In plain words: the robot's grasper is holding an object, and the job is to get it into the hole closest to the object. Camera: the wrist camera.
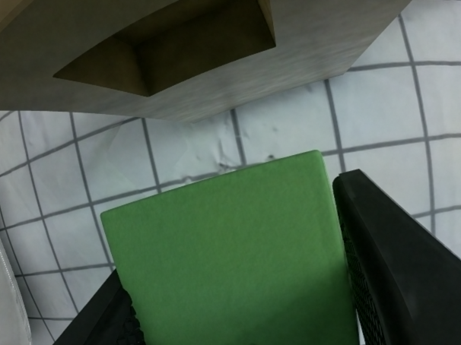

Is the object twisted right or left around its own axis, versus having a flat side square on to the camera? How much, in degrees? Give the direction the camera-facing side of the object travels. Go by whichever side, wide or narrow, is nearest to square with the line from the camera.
left, 19°

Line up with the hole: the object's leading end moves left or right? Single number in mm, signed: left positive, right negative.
0.4

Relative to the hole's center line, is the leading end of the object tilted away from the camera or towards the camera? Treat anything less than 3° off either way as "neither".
away

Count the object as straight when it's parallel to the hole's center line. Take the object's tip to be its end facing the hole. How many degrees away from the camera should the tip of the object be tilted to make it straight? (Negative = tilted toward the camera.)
-6°

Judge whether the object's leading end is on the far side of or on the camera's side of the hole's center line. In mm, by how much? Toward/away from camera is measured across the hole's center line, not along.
camera's side, 0.4 mm

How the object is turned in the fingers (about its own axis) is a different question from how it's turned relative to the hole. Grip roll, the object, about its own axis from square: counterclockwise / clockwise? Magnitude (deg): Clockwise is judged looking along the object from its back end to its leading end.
counterclockwise, 3°

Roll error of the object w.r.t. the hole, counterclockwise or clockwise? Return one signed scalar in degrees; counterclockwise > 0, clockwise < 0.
6

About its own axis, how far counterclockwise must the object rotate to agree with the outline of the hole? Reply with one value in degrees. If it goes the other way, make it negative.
-6

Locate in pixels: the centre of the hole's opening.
(185, 51)

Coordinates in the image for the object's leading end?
(231, 177)

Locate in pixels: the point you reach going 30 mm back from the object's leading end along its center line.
(270, 324)

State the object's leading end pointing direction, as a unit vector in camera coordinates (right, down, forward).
[-0.25, -0.96, -0.12]

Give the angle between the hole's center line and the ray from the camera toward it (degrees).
68°

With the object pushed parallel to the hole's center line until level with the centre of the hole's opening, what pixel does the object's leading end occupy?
(187, 49)

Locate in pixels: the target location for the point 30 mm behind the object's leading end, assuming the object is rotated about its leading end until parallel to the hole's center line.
(279, 314)

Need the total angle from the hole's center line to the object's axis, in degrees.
7°
